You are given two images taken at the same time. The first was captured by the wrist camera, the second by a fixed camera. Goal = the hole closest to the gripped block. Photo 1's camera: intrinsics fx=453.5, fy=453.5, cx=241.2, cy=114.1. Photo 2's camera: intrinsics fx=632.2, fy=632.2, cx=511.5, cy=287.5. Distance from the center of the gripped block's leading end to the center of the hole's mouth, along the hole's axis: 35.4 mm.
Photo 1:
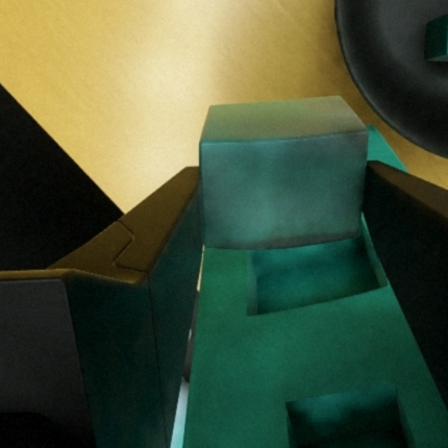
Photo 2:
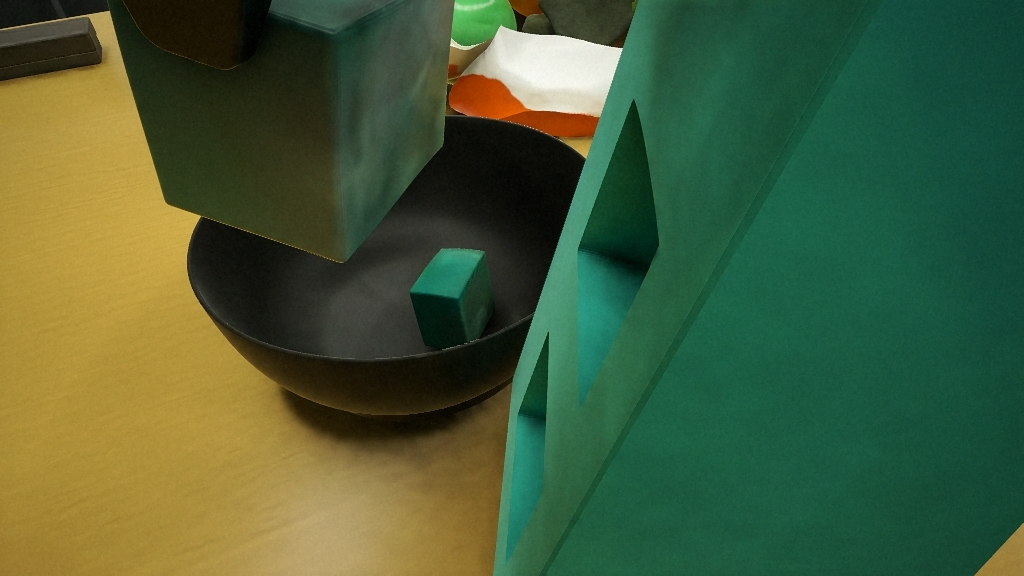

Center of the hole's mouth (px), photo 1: (309, 262)
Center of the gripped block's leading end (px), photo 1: (277, 216)
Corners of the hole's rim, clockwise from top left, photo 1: (245, 241), (360, 217), (392, 289), (247, 317)
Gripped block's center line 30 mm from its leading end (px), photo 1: (276, 115)
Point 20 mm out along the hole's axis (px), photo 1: (298, 214)
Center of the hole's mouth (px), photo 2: (607, 247)
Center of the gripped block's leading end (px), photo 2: (413, 106)
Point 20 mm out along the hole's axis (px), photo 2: (495, 223)
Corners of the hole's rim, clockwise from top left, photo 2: (636, 86), (660, 244), (576, 420), (577, 249)
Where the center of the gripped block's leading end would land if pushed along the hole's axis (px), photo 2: (653, 162)
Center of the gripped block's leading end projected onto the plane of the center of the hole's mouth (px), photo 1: (301, 311)

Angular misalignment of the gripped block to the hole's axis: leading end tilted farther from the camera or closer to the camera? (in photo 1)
Closer

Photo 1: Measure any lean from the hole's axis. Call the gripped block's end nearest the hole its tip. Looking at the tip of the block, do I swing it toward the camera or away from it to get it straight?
Away

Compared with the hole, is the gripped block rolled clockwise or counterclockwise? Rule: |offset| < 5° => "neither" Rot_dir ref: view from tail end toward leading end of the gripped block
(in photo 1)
neither

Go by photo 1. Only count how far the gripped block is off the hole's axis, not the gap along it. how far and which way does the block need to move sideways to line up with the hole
6 mm right

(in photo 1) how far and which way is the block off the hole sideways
6 mm left

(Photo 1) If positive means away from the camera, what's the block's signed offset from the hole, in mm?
-21 mm

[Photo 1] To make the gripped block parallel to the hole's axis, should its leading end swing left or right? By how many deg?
Right, 12°

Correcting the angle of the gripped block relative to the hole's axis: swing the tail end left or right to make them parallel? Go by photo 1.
Left
